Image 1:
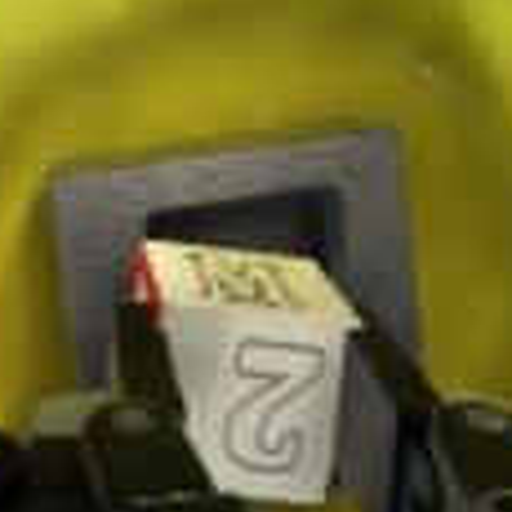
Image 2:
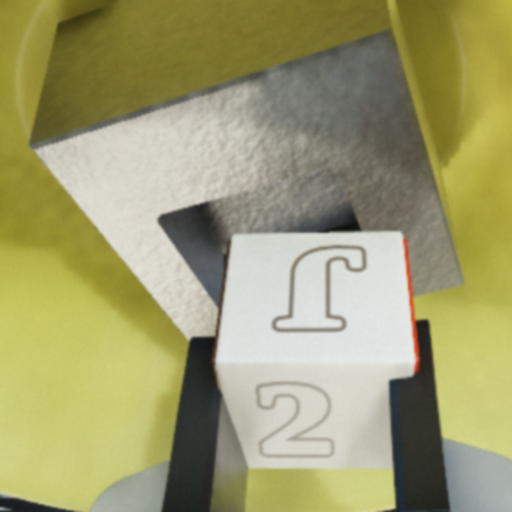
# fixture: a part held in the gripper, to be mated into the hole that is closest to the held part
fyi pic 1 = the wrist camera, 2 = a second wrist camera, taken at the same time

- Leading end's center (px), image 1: (213, 329)
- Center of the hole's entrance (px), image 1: (252, 290)
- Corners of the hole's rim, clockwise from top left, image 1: (141, 212), (339, 182), (361, 366), (167, 394)
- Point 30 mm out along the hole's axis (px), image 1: (281, 327)
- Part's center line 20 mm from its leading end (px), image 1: (234, 375)
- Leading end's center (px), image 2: (317, 290)
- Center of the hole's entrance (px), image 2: (273, 249)
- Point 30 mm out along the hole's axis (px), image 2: (276, 373)
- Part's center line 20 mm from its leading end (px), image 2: (316, 372)
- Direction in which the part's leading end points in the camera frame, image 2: [0.05, -0.72, 0.69]
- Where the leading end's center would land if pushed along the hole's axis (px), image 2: (313, 230)
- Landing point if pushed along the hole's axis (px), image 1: (204, 310)

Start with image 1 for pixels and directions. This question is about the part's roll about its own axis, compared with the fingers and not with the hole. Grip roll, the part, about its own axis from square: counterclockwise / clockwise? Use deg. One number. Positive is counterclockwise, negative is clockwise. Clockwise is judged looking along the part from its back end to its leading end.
-7.0

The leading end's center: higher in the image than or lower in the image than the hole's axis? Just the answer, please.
Lower

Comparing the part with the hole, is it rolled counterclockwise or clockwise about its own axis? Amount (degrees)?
16.5° clockwise

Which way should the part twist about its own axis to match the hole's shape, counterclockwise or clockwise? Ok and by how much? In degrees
16.5° counterclockwise

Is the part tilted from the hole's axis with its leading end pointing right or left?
Left

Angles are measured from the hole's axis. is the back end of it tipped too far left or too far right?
right

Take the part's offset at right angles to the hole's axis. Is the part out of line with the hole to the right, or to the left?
left

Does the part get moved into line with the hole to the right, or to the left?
right

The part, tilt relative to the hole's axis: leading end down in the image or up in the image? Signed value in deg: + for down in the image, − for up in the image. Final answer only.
-7.7

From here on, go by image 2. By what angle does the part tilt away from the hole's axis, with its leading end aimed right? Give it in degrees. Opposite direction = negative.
3.8
